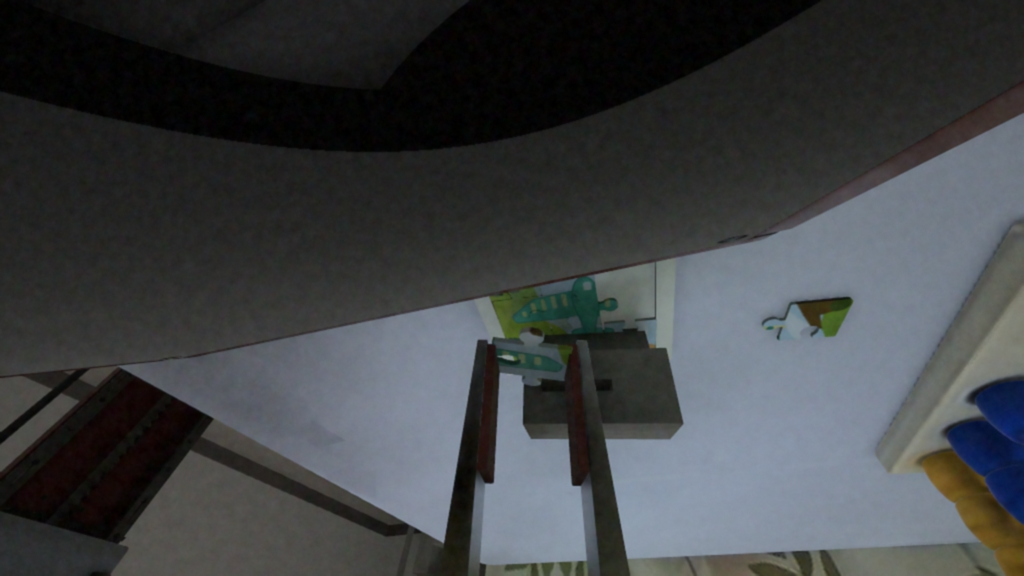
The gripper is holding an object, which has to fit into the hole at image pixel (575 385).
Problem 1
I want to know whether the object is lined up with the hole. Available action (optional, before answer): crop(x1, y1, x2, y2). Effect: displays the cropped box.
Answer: crop(400, 210, 680, 490)
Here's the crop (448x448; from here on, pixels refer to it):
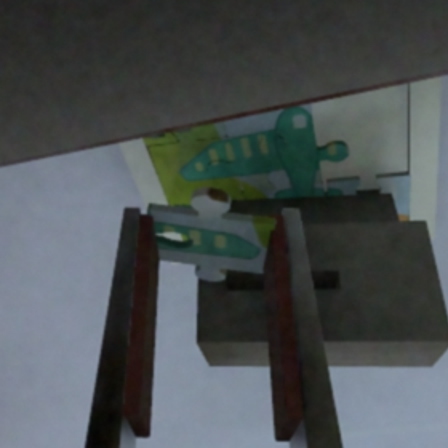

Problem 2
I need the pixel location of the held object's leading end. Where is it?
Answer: [210, 277]

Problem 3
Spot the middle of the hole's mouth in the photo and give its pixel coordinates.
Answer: [280, 280]

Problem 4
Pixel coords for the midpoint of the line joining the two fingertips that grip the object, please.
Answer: [210, 237]

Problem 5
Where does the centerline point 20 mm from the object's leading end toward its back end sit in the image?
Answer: [210, 248]

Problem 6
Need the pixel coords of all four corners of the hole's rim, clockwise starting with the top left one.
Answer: [223, 273], [338, 270], [340, 288], [223, 290]

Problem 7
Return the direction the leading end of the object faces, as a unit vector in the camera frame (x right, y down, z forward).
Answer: [0.04, 0.58, 0.81]

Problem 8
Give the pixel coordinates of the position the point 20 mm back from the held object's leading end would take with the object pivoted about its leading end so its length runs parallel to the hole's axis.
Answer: [200, 249]

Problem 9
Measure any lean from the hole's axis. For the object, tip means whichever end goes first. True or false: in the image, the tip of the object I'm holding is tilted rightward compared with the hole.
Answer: False

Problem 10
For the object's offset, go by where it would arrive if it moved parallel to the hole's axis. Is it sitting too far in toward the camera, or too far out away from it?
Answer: Too far out away from it

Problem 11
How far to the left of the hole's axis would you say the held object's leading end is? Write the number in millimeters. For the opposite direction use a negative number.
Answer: 18.6

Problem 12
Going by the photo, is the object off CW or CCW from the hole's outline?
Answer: It's off 6.5° CW.

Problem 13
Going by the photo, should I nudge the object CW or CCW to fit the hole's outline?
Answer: Nudge it 6.5° CCW.

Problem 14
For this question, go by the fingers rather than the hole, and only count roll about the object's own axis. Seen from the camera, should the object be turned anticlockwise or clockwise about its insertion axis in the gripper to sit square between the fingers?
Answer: Anticlockwise

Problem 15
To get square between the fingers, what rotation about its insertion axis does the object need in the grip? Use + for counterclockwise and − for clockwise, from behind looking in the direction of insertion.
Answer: 7.3°

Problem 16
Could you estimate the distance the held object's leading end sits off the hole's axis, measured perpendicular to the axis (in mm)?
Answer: 19.0 mm

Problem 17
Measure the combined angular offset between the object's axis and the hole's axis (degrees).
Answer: 7.2 degrees
